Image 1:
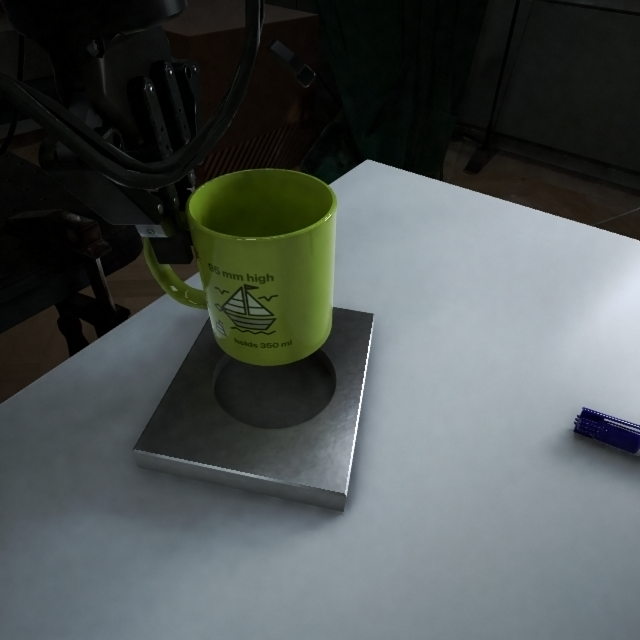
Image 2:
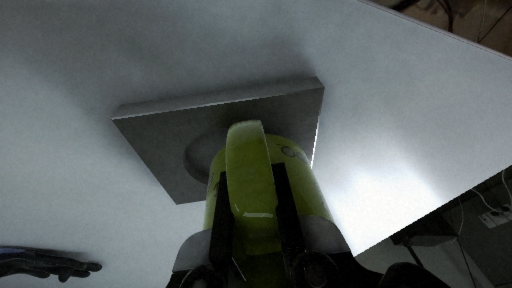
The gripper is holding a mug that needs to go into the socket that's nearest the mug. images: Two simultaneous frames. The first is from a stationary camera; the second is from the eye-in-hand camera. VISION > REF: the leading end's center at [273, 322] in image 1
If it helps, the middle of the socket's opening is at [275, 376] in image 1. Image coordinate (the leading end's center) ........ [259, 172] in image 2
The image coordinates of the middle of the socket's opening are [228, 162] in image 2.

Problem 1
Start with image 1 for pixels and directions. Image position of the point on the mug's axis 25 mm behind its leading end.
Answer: [270, 295]

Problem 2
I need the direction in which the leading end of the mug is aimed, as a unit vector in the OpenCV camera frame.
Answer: [0.00, 0.74, 0.67]

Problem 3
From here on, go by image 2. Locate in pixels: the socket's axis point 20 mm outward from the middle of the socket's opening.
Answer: [228, 179]

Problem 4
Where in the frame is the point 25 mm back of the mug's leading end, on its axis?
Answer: [262, 197]

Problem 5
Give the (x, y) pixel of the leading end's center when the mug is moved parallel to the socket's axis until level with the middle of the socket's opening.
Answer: [256, 152]

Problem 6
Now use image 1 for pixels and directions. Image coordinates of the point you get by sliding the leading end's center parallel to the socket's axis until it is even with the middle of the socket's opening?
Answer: [273, 346]

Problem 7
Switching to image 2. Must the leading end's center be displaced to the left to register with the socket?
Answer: yes

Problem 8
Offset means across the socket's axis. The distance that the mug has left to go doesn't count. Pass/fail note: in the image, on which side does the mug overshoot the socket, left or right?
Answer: Right

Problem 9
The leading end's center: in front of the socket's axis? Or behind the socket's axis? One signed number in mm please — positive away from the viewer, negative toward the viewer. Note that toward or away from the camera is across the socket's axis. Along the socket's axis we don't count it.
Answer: -11.3

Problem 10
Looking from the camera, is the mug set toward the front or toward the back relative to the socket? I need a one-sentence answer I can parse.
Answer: It is set toward the front.

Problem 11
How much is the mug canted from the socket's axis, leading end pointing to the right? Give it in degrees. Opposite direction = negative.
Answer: +1.2

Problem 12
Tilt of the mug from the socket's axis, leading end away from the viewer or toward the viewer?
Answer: away

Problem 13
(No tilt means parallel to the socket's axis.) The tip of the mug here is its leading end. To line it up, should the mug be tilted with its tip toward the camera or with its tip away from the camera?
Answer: Tilt it 3.2° with its tip toward the camera.
